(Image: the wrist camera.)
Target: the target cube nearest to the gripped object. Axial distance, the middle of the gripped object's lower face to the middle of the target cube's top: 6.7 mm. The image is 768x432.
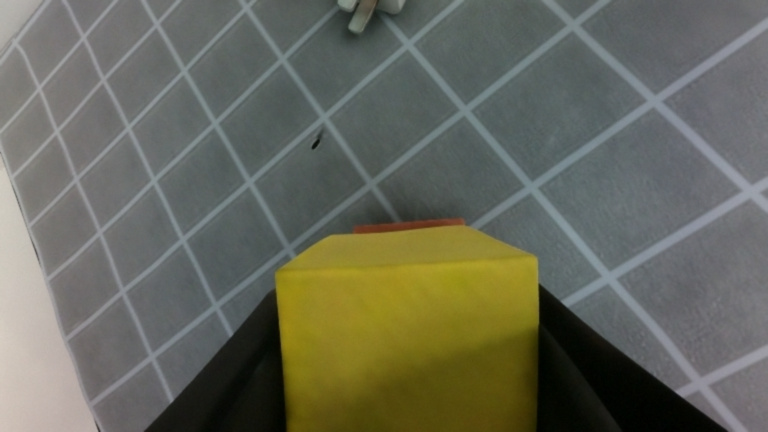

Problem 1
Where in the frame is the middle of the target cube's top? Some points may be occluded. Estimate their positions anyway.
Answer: (403, 285)
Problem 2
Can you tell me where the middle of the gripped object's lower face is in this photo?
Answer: (399, 297)
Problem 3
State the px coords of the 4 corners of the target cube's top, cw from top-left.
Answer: (340, 226), (464, 216), (476, 353), (346, 348)
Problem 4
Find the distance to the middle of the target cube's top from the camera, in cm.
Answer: 8.1 cm
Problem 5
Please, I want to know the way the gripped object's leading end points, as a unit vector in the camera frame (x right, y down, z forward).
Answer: [0.04, -0.06, 1.00]
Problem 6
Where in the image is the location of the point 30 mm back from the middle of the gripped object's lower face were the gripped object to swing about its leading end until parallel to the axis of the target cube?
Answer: (357, 336)
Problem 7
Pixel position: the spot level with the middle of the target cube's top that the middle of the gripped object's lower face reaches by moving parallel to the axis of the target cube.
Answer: (405, 292)
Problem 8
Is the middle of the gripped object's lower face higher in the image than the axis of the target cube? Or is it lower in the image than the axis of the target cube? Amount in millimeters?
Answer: Lower, 2.1 mm
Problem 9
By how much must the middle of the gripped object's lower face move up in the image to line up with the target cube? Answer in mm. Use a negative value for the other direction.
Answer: 2.1
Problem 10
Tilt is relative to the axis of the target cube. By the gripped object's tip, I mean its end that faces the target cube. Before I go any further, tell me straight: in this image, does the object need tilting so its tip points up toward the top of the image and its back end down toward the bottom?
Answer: No
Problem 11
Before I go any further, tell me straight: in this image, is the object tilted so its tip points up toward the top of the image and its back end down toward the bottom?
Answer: Yes
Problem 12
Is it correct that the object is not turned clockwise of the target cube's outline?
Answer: No
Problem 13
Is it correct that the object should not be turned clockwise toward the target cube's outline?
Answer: Yes
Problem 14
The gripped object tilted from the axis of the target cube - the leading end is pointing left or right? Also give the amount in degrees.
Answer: Left, 13°
